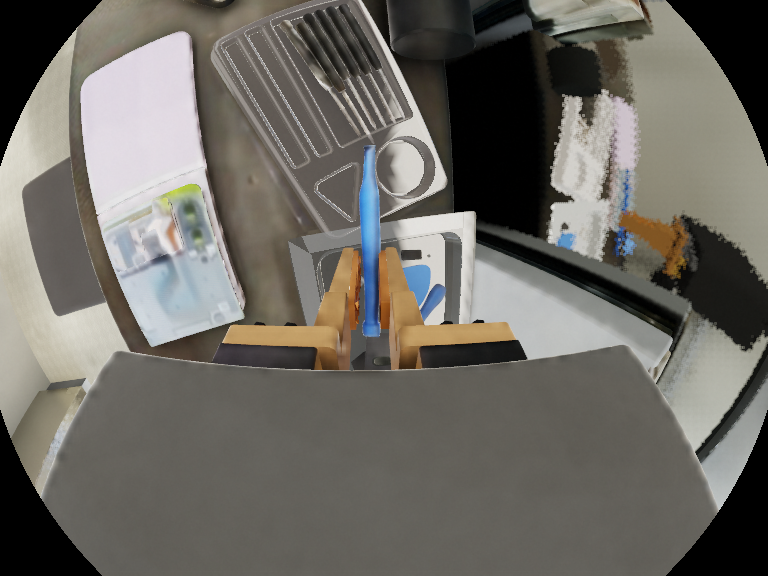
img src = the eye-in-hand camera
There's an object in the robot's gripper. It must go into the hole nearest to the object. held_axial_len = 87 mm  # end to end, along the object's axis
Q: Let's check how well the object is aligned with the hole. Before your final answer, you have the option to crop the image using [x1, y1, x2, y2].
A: [330, 270, 440, 380]
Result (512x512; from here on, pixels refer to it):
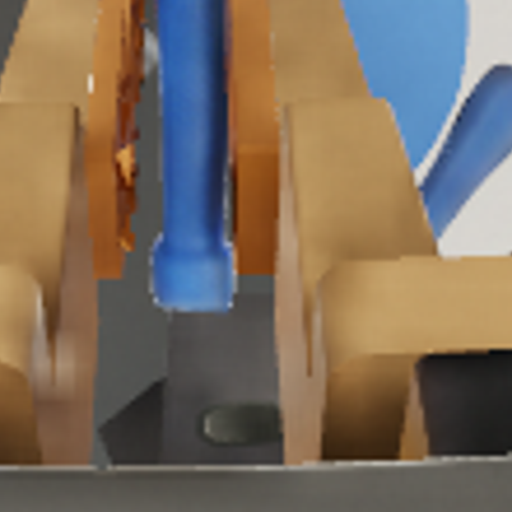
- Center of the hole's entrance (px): [245, 423]
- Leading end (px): [193, 310]
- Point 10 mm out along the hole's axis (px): [243, 369]
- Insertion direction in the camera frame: [0.01, 0.79, 0.61]
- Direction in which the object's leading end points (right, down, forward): [0.00, 0.88, 0.47]
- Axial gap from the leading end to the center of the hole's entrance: 20.4 mm
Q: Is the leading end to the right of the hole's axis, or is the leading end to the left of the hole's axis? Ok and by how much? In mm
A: Left, 5.1 mm
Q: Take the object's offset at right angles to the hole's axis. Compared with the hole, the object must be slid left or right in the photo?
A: Right
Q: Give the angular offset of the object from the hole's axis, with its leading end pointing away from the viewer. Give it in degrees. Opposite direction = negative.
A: -10
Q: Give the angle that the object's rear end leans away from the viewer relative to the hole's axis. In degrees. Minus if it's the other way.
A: 10
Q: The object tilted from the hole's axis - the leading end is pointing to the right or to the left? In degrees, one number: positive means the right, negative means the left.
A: -1
